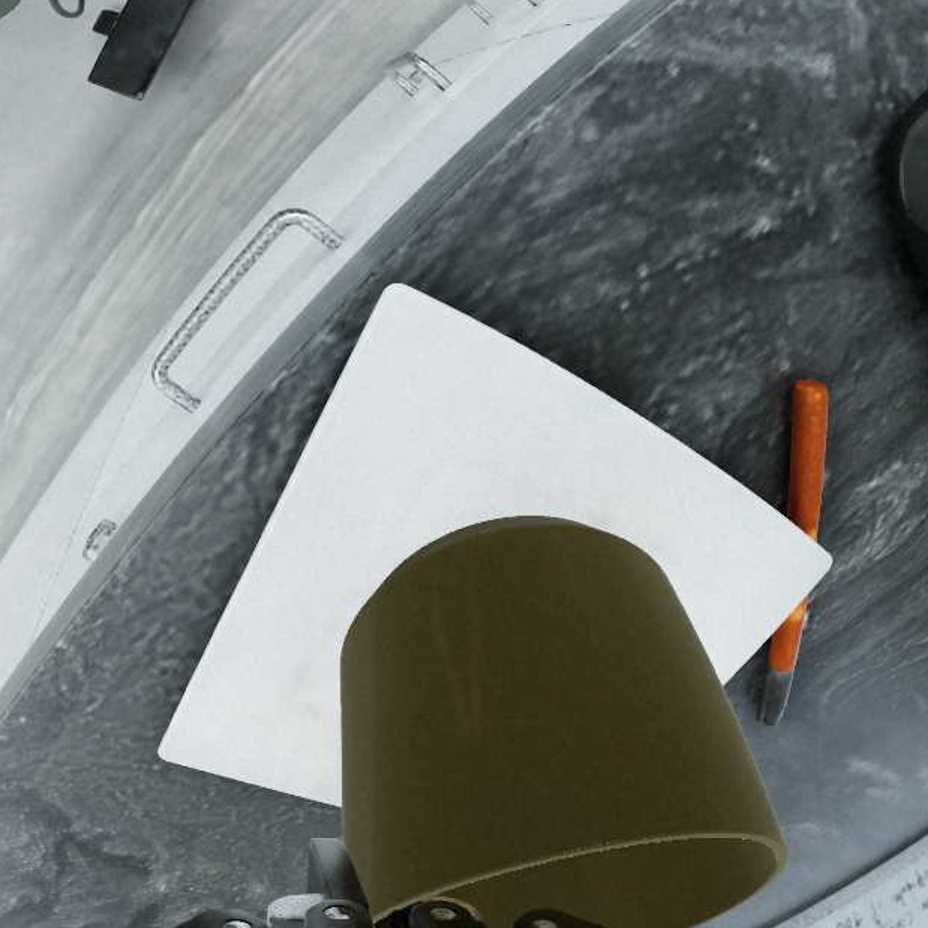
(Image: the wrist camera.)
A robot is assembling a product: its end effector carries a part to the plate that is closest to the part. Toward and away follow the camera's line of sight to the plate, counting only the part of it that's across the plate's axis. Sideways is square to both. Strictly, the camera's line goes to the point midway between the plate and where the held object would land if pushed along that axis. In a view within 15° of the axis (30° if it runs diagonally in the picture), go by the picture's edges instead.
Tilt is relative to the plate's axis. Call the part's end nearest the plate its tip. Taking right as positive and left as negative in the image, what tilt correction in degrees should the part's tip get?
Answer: -4°
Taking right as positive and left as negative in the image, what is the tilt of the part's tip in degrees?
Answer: 4°
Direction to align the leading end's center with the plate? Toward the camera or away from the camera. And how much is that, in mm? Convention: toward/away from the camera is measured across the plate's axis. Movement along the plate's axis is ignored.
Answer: Away, 26.8 mm
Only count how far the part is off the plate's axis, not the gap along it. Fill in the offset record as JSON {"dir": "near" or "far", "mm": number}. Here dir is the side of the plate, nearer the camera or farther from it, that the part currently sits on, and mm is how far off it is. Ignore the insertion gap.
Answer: {"dir": "near", "mm": 26.8}
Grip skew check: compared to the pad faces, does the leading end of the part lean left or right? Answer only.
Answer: Left
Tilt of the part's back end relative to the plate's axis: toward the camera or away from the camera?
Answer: Away
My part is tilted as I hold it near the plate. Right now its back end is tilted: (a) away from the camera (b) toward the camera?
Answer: a
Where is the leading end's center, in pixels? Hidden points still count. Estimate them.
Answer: [501, 614]
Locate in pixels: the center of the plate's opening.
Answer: [511, 652]
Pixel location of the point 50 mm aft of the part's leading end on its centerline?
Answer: [539, 765]
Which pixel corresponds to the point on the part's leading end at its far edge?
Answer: [527, 683]
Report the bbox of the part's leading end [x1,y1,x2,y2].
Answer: [365, 511, 631, 691]
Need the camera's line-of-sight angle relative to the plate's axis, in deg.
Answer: 44 deg
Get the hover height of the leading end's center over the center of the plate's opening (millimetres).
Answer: 11.2 mm
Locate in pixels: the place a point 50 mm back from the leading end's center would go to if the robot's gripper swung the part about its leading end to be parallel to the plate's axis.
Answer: [545, 741]
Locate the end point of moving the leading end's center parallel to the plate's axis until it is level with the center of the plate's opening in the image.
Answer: [493, 591]
